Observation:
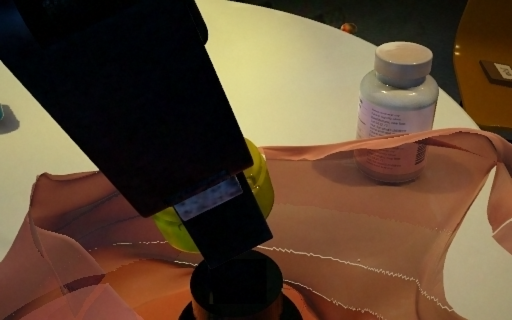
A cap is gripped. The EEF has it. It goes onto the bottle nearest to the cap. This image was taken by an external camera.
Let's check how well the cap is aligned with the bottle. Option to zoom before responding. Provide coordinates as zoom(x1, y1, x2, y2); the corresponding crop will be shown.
zoom(120, 80, 360, 320)
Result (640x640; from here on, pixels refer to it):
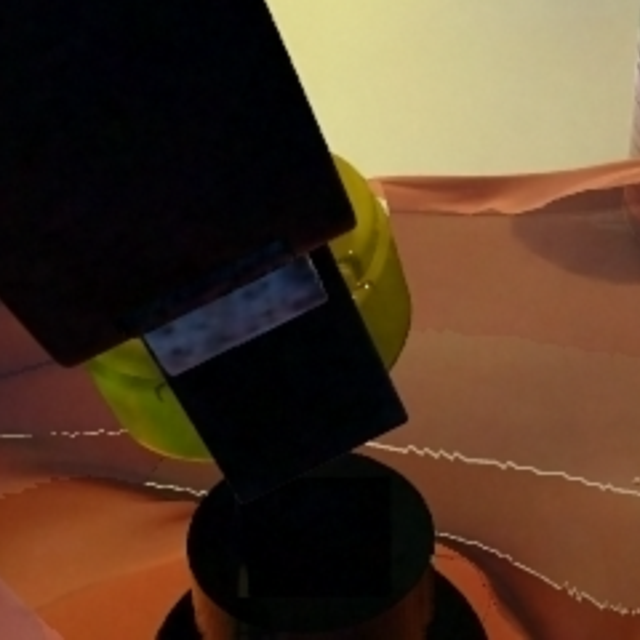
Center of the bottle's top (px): (310, 534)
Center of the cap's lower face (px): (258, 339)
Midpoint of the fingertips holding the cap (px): (276, 337)
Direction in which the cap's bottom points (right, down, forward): [0.27, 0.76, 0.59]
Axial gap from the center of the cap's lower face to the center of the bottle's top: 26.5 mm
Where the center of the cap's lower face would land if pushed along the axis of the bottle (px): (271, 491)
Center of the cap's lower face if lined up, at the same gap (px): (300, 380)

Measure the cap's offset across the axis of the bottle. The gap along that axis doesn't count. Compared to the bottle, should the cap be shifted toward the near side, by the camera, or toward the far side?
Toward the near side, 8.4 mm.

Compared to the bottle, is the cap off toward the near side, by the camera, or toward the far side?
Toward the far side, 8.4 mm.

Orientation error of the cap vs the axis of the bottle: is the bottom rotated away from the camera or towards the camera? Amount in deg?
2.2° away

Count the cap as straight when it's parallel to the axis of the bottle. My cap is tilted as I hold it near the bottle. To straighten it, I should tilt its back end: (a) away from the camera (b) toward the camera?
a

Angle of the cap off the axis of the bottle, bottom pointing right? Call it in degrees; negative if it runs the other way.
14.5
